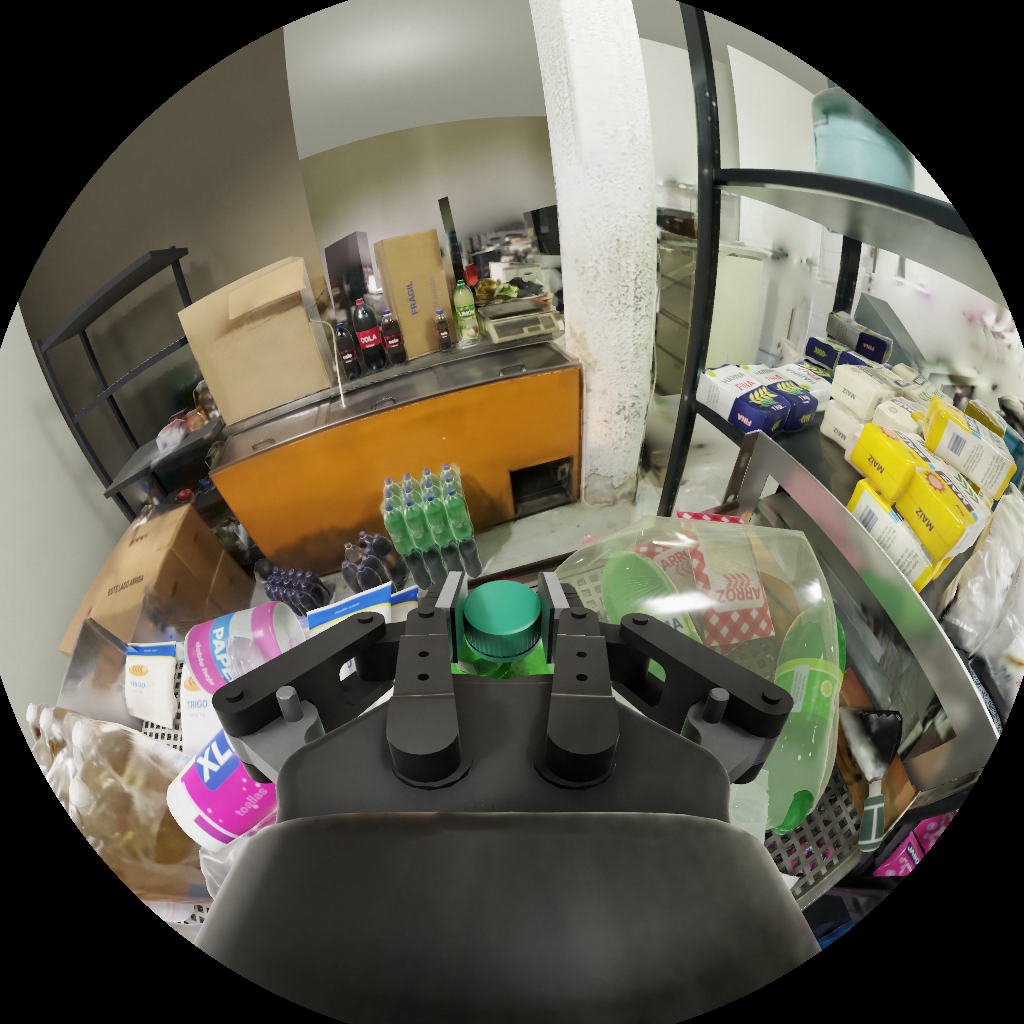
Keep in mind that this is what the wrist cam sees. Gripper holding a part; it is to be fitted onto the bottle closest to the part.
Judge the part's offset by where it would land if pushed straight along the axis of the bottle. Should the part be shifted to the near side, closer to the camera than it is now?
No
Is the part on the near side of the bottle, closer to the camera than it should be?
Yes
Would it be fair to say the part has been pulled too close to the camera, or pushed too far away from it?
pulled
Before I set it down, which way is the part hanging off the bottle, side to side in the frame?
Right
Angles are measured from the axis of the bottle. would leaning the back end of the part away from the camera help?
no
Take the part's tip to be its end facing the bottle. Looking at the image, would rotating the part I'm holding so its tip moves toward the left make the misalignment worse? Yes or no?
Yes
